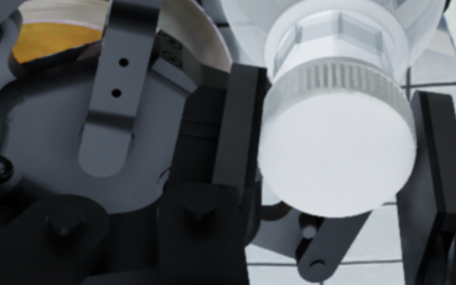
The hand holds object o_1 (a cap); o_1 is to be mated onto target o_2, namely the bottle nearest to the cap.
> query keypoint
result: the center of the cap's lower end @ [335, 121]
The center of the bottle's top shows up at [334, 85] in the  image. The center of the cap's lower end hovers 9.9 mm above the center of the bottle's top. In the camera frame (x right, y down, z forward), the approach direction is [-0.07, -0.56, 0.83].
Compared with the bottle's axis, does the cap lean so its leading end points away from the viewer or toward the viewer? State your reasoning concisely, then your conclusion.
Leading end at [335, 121]
10 mm back along its center line: [337, 150]
If it were straight, that would be at [336, 153]
The difference has a component of 2.6 px toward the viewer
At about 4.27 px/mm, that's 2.6 / 4.27 = 0.6 mm
Its tail end leans asin(0.6 / 10) = 3° that way, so its leading end points away from the viewer
Answer: away
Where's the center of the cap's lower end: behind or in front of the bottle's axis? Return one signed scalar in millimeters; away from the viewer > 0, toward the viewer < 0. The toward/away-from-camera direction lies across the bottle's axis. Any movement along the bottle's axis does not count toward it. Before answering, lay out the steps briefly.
Leading end at [335, 121], bottle at [334, 85]
Gap along the axis ≈ 9.9 mm
Pushed straight on, it lands at [334, 92]
Its miss has a component of 6.2 px away from the viewer
Scale that way ≈ 4.1 px/mm
Offset = 6.2 / 4.1 = 1.5 mm
Answer: 1.5
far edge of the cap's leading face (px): [337, 182]
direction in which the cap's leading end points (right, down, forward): [-0.09, -0.51, 0.86]
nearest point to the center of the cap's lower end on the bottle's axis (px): [334, 115]
